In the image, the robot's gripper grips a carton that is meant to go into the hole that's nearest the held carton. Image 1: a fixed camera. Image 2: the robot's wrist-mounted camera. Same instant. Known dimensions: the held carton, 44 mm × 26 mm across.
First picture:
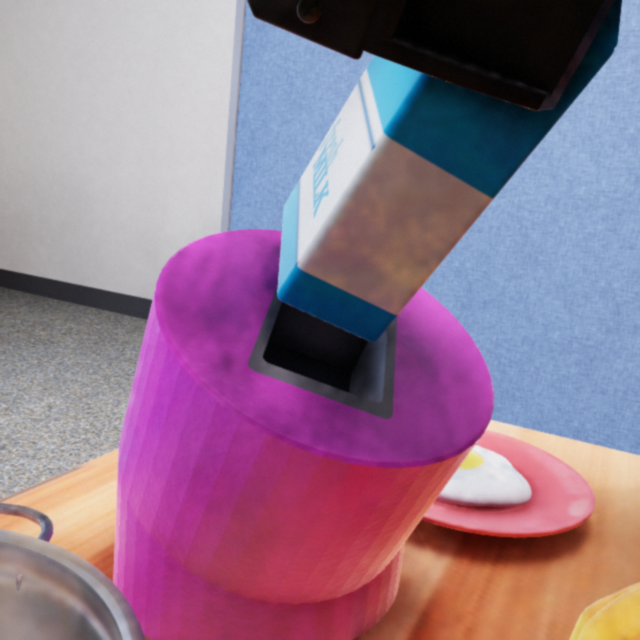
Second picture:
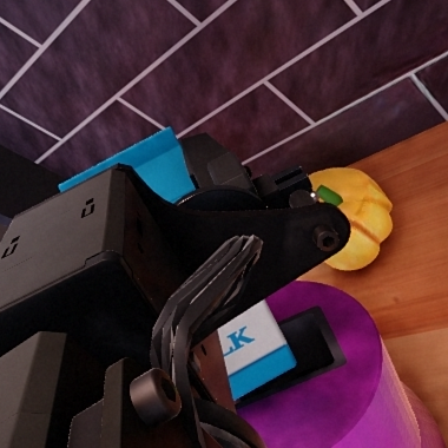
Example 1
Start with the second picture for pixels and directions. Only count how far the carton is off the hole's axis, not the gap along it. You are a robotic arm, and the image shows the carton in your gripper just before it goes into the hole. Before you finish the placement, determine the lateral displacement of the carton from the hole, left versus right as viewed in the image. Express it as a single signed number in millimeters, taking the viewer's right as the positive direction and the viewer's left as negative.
-14.3 mm
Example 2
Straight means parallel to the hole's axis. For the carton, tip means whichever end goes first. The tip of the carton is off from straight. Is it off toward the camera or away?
toward
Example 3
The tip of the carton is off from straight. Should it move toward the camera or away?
away
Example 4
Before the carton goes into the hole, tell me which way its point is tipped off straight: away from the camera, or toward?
Toward
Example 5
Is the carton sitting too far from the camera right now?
No
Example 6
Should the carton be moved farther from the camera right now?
Yes
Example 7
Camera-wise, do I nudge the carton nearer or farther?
farther
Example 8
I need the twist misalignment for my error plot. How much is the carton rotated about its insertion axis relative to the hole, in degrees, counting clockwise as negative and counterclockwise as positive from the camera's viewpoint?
9°
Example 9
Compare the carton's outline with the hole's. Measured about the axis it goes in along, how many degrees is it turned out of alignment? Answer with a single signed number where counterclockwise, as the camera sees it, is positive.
+9 degrees
